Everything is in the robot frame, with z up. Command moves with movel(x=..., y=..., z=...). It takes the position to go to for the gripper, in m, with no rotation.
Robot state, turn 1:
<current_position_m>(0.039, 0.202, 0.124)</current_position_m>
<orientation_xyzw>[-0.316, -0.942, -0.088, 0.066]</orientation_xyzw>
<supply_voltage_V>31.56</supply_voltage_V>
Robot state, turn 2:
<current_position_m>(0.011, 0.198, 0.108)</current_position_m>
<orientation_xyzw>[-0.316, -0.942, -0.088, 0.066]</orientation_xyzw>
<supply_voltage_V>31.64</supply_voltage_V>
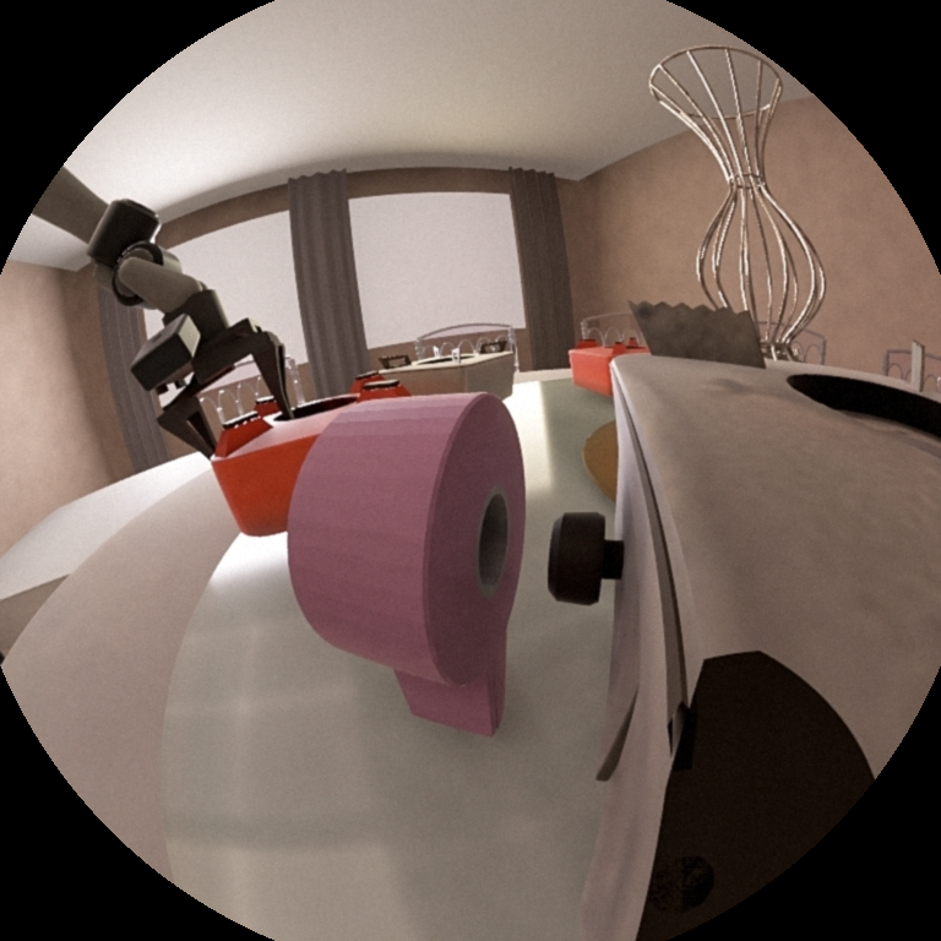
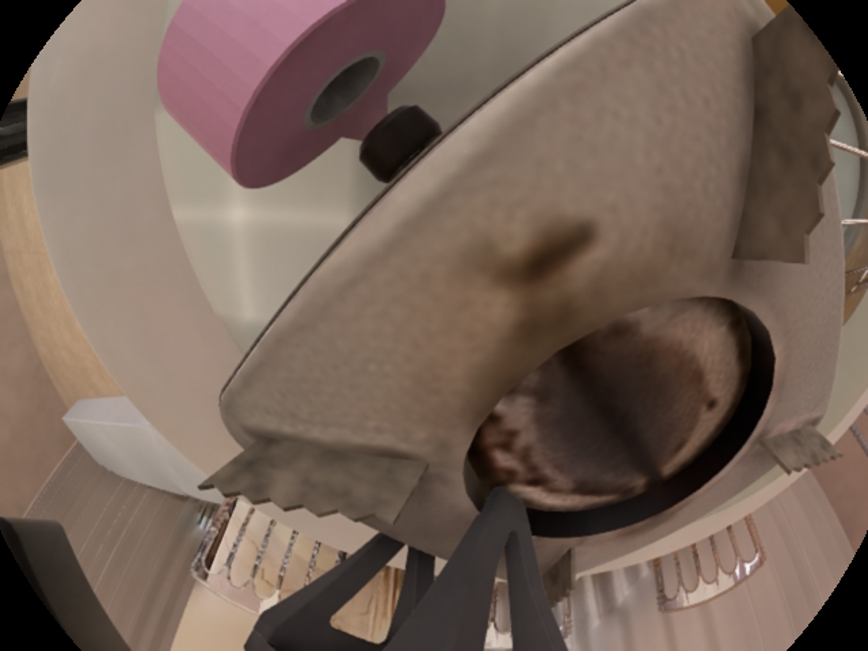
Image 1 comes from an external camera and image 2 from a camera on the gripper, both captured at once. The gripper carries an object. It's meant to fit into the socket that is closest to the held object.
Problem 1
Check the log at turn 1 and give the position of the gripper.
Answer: (0.039, 0.202, 0.124)
